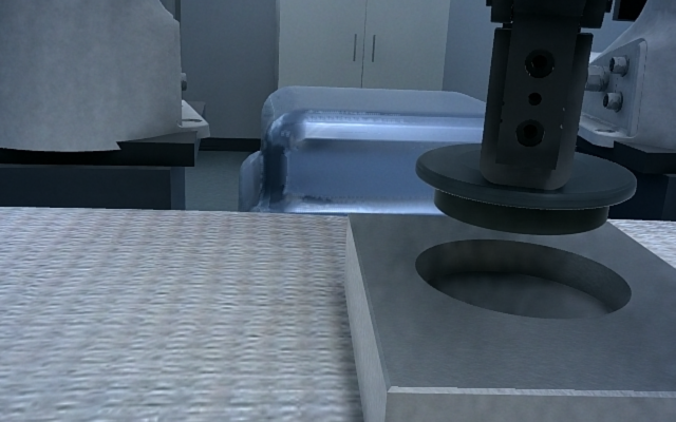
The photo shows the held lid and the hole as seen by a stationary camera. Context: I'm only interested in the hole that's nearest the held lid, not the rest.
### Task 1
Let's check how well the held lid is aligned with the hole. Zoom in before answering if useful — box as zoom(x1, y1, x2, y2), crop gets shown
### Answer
zoom(266, 12, 676, 422)
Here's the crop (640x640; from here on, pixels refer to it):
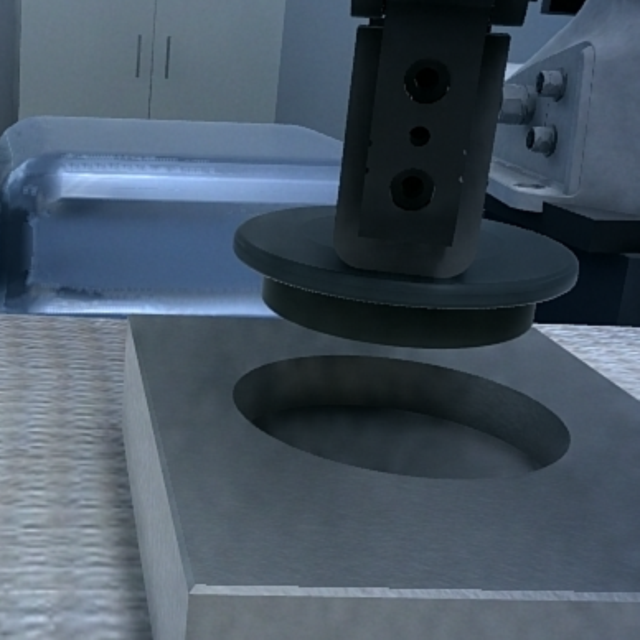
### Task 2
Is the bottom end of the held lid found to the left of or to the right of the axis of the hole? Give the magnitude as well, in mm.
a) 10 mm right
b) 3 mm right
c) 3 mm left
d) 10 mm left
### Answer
c
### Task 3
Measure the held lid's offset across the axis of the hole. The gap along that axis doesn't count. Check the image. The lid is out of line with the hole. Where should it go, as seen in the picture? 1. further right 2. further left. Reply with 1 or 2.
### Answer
1
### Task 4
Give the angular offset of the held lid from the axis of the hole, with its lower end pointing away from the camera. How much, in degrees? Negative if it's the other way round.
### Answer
1
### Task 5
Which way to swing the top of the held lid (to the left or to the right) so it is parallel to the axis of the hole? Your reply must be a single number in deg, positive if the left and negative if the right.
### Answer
-1
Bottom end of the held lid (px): [393, 305]
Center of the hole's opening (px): [395, 408]
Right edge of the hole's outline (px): [569, 433]
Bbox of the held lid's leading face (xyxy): [262, 270, 532, 349]
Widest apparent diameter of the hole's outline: 341 px
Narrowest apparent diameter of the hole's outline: 114 px
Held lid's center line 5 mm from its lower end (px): [396, 279]
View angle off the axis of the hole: 70°
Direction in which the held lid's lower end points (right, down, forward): [-0.03, 0.95, 0.30]
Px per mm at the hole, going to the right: 5.4
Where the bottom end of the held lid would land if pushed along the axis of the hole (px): [379, 410]
